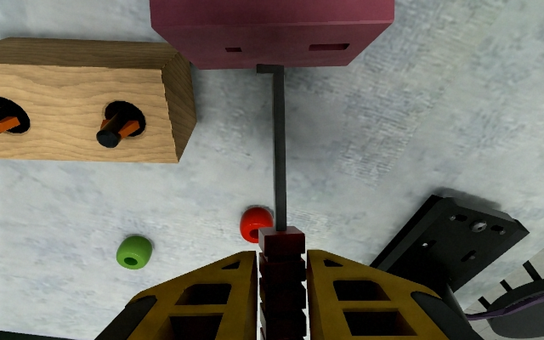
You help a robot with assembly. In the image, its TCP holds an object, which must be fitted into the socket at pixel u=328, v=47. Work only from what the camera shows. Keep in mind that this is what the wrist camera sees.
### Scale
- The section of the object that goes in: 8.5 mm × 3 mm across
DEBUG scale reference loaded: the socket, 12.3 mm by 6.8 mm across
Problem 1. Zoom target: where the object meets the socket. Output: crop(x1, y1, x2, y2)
crop(130, 0, 430, 300)
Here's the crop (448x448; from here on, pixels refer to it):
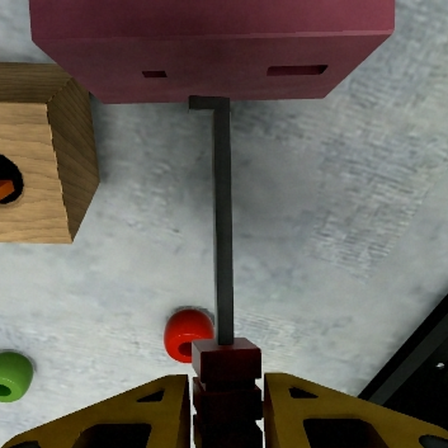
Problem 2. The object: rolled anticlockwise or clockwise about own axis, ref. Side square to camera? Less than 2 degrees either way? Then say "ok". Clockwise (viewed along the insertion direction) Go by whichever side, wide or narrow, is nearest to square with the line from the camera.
clockwise
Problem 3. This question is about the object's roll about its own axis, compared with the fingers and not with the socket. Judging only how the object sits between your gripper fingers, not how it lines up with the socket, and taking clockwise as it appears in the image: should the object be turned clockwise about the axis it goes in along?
No
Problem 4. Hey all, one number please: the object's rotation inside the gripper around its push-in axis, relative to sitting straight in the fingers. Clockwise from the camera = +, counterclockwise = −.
12°
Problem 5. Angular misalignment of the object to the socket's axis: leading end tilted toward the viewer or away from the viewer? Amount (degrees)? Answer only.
away, 7 degrees
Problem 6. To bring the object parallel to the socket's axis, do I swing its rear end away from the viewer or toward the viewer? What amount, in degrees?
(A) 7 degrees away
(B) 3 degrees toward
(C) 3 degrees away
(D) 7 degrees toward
A
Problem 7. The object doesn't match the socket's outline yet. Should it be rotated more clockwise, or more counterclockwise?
It should be rotated more counterclockwise.
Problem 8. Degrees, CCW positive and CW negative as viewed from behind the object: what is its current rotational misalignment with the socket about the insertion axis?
-11°
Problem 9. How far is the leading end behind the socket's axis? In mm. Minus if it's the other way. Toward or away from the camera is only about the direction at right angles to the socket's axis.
-6
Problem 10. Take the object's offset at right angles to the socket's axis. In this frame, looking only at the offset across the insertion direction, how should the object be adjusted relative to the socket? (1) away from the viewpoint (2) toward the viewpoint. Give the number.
1
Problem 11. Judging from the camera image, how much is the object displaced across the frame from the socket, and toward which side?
18 mm toward the left
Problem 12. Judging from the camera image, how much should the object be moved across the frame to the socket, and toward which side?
18 mm toward the right
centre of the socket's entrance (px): [296, 70]
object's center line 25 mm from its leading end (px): [210, 221]
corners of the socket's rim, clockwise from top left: [268, 66], [329, 64], [321, 74], [265, 76]
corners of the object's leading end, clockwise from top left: [188, 94], [230, 96], [227, 102], [186, 100]
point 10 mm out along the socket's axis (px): [296, 119]
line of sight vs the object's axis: 70 degrees
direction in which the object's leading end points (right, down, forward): [-0.02, -1.00, 0.00]
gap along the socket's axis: 6 mm
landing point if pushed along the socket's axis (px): [207, 66]
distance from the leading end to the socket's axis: 19 mm
